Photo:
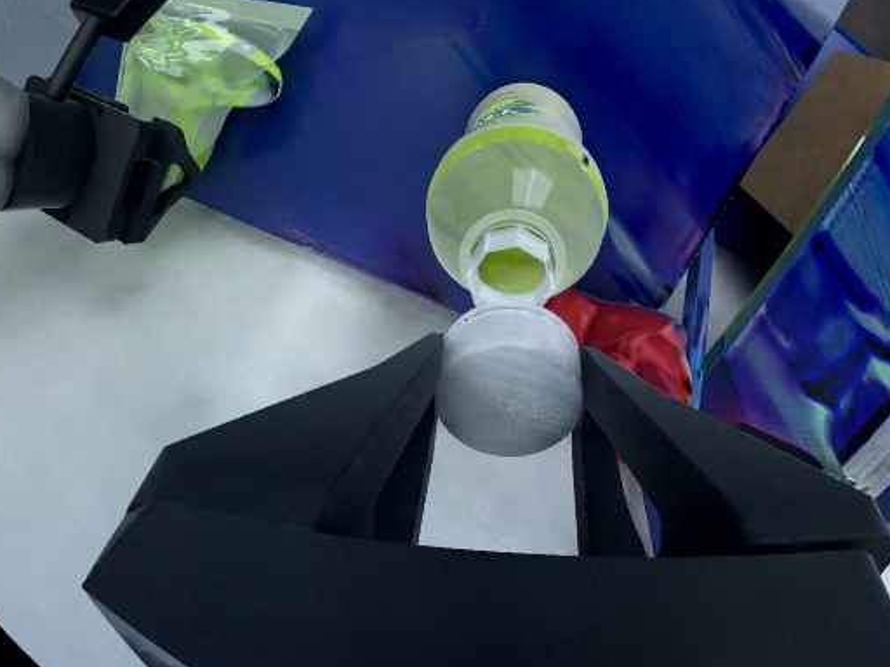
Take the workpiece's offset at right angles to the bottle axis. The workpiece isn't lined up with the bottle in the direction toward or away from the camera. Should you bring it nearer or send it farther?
Nearer
